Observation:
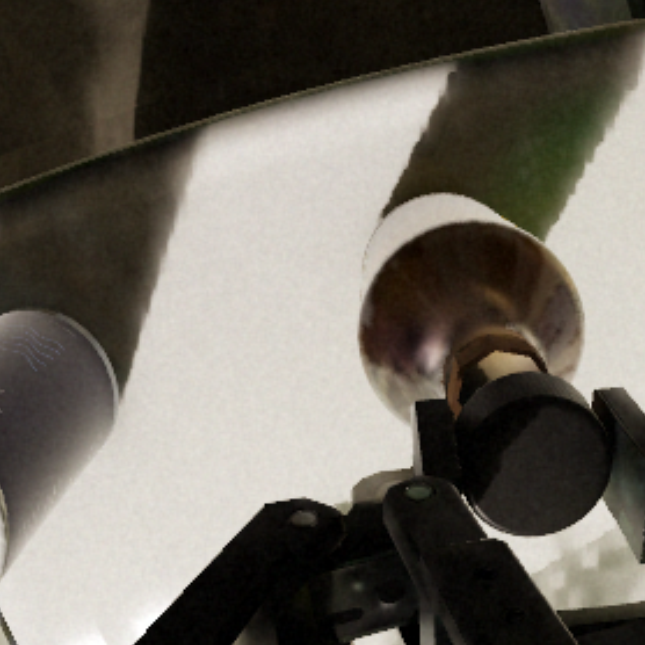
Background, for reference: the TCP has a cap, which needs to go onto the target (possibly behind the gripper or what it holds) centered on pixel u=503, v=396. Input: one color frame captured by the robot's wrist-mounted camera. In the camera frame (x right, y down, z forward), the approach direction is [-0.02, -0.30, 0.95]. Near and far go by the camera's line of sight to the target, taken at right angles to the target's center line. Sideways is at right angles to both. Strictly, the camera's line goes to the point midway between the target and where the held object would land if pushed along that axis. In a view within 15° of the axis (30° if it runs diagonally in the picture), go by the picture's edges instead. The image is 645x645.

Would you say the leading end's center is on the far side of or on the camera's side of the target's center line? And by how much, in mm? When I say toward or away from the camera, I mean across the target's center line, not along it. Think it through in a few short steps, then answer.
Leading end at [524, 441], target at [503, 396]
Gap along the axis ≈ 22.5 mm
Pushed straight on, it lands at [507, 405]
Its miss has a component of 10.0 px away from the camera
Scale that way ≈ 3.98 px/mm
Offset = 10.0 / 3.98 = 2.5 mm
Answer: 2.5 mm to the far side

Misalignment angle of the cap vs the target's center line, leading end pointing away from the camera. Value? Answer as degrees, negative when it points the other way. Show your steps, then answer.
If it were straight, the cap would be seen about 24° from end-on
It's seen about 26° from end-on
Its tail end leans 26 - 24 = 2° away from the camera, so its leading end points towards the camera
Answer: -2
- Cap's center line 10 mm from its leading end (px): [533, 460]
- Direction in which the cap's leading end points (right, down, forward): [-0.03, -0.33, 0.94]
